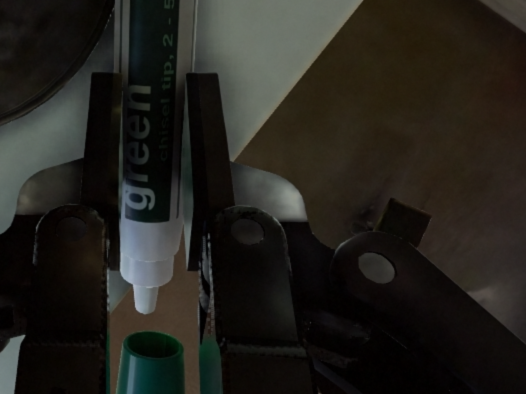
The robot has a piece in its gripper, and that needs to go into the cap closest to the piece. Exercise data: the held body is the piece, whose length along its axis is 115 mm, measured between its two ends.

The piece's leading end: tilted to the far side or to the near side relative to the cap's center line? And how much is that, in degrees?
11° to the far side

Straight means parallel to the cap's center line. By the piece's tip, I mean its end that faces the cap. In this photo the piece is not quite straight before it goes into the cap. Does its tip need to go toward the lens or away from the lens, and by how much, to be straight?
Toward the lens, 11°

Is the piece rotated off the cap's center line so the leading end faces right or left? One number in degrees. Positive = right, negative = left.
0

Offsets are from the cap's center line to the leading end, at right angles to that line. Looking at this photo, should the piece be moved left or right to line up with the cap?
It should be moved right.

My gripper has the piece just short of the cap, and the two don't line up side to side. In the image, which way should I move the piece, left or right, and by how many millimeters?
Right, 2 mm

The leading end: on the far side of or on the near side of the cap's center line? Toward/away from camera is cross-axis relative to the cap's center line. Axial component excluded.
Far side
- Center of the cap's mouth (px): [153, 344]
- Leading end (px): [145, 314]
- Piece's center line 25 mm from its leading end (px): [148, 228]
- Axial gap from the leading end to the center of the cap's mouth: 0.5 cm
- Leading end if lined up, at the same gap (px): [154, 324]
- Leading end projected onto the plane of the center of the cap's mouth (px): [144, 334]
